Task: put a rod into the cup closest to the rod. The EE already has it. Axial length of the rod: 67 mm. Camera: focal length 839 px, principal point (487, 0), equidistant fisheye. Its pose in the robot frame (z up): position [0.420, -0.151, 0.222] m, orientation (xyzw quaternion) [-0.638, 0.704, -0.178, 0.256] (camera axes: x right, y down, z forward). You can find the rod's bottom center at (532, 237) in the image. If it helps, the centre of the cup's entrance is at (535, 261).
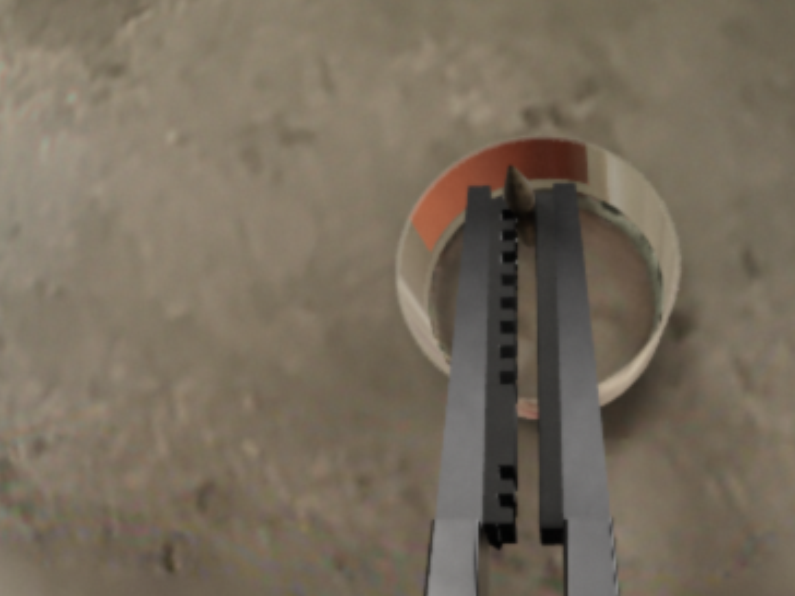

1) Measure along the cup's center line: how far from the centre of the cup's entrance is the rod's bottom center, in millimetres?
1 mm
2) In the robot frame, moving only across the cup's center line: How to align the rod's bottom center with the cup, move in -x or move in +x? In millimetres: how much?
-x, 5 mm
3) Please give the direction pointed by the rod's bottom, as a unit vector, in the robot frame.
[0.20, 0.03, -0.98]
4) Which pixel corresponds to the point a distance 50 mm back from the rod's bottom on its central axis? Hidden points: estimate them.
(518, 192)
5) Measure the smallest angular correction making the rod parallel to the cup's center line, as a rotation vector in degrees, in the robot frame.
[-2, 12, 0]
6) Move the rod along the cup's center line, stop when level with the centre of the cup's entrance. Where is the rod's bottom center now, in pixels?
(532, 239)
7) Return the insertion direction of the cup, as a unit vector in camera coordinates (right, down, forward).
[0.13, 0.58, 0.81]
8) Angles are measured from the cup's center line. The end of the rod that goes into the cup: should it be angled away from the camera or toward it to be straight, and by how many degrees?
Toward the camera, 12°
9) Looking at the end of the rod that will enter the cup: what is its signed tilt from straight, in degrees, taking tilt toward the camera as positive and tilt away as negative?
-12°
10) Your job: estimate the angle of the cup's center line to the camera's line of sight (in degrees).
18 degrees
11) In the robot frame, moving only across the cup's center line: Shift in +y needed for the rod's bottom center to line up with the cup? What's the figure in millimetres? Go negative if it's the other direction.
0
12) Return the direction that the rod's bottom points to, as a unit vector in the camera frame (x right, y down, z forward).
[0.09, 0.41, 0.91]
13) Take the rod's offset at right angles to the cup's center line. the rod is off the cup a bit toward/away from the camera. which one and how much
away, 5 mm
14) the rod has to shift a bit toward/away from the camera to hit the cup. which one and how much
toward, 5 mm
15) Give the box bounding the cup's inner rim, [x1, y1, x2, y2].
[399, 139, 674, 397]
